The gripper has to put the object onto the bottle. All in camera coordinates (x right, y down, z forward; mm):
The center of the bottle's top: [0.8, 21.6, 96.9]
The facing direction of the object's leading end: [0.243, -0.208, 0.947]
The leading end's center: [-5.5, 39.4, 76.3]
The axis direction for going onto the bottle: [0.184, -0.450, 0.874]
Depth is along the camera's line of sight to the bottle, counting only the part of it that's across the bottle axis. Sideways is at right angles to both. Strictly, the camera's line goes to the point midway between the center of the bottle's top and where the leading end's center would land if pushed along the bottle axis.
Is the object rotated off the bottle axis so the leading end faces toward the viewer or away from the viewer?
Away
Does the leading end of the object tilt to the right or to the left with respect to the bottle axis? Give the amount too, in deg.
7 degrees right
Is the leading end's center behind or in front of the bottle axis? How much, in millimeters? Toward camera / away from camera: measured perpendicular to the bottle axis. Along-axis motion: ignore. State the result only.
7 mm behind
